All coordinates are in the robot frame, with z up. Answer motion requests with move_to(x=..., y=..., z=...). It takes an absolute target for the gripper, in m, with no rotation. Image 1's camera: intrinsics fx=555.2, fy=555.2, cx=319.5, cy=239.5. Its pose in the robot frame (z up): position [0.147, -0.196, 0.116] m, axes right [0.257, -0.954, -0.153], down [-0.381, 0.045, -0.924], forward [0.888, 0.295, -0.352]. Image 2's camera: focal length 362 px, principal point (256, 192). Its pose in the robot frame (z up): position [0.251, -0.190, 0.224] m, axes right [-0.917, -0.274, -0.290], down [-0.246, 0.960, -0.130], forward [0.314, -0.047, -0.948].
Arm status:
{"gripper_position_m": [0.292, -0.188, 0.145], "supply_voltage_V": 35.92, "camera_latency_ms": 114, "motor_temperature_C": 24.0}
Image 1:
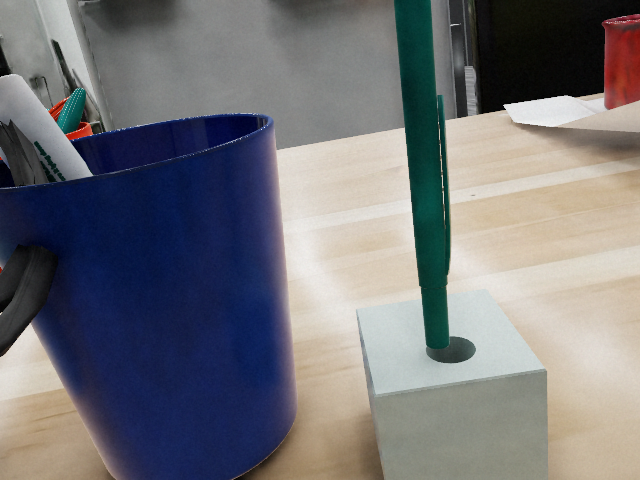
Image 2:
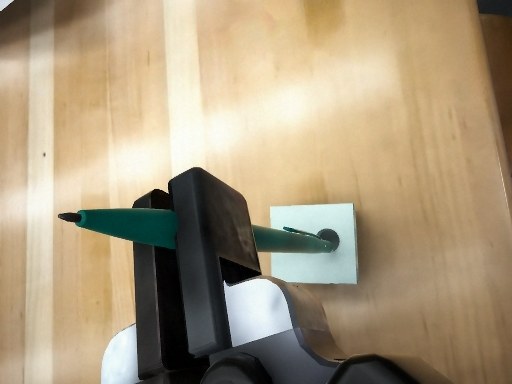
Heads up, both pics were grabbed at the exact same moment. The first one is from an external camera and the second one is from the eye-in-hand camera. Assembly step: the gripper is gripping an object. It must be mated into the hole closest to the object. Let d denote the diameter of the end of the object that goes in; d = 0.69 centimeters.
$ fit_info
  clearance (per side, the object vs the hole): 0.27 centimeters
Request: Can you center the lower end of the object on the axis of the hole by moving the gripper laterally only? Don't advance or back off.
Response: move_to(x=0.293, y=-0.191, z=0.145)
